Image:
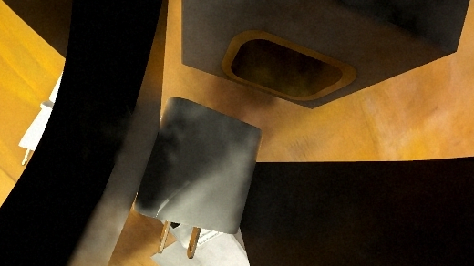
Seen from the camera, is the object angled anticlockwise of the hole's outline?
No
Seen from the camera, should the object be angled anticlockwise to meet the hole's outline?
Yes
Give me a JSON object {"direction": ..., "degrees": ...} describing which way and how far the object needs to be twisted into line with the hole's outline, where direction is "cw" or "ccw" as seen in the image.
{"direction": "ccw", "degrees": 8.0}
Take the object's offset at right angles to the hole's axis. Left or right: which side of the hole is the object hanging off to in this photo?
left
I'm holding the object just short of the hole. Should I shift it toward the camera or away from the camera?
I should shift it away from the camera.
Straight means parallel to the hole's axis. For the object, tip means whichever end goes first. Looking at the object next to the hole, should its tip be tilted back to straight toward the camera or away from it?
Its tip should be tilted back toward the camera.
